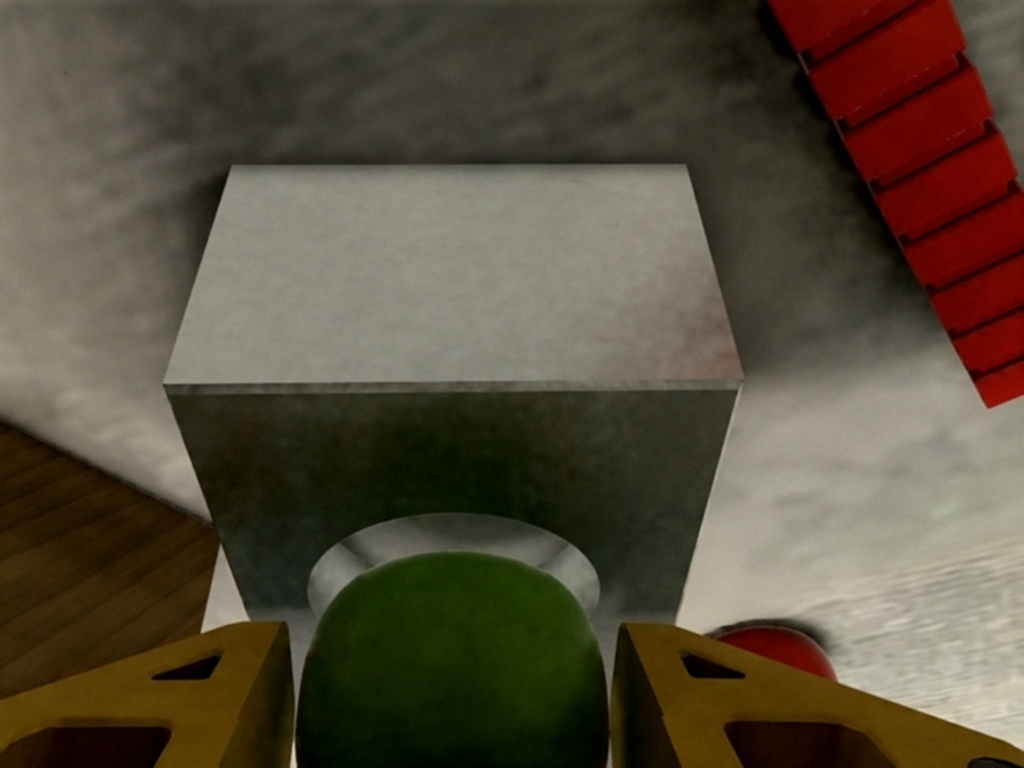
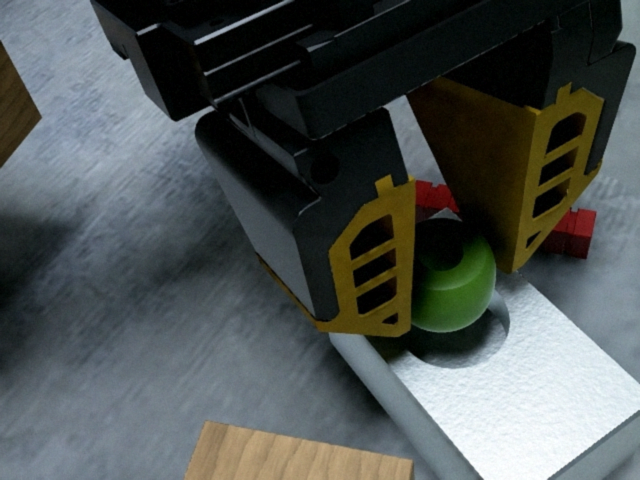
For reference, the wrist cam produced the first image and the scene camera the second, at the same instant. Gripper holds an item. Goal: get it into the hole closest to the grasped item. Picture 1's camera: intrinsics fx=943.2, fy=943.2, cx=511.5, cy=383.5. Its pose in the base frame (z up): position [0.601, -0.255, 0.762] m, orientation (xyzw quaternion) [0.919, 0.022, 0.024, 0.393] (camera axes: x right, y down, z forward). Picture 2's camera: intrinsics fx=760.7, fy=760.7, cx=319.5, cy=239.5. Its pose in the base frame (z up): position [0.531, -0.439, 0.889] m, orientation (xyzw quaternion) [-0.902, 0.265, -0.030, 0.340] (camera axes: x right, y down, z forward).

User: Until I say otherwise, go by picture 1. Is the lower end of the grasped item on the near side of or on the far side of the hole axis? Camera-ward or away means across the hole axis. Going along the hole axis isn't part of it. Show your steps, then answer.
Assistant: Picture 1: leading end at (456, 612), hole at (454, 598)
Picture 2: leading end at (440, 295), hole at (451, 318)
Let g be the gap along the axis, d the offset away from picture 1's camera, and s the offset to the right in picture 1
s ≈ 0.2 mm
In picture 1 it looks 1.3 mm out along the axis: 0.86 g + 0.51 d = 1.3
In picture 2 it looks 6.3 mm out along the axis: 0.55 g - 0.67 d + 0.51 s = 6.3
Solving: g = 4.7 mm, d = -5.4 mm
Answer: near side

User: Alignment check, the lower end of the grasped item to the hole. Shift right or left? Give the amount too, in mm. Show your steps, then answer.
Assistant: Leading end at (456, 612), hole at (454, 598)
Gap along the axis ≈ 4.8 mm
Pushed straight in, it lands at (457, 571)
Its miss has a component of 1.8 px right
Scale that way ≈ 9.45 px/mm
Offset = 1.8 / 9.45 = 0.2 mm
Answer: left, 0.2 mm

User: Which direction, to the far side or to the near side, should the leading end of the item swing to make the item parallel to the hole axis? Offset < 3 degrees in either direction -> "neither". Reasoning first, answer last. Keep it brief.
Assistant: If it were straight, the item would be seen about 60° from end-on
It's seen about 61° from end-on
Its rear end leans 61 - 60 = 1° to the far side, so its leading end points to the near side
Answer: neither

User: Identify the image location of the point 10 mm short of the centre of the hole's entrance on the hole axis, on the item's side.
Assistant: (453, 685)

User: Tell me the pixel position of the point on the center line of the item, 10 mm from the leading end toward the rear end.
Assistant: (454, 708)

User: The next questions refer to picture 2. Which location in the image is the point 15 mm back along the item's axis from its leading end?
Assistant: (440, 263)

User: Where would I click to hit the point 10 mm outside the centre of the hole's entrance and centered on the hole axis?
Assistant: (451, 298)

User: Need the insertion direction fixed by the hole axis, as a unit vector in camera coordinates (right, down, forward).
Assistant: [0.13, 0.63, 0.77]

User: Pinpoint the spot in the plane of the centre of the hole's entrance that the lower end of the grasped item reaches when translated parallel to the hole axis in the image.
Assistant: (440, 305)

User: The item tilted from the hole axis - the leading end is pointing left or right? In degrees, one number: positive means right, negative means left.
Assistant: 0
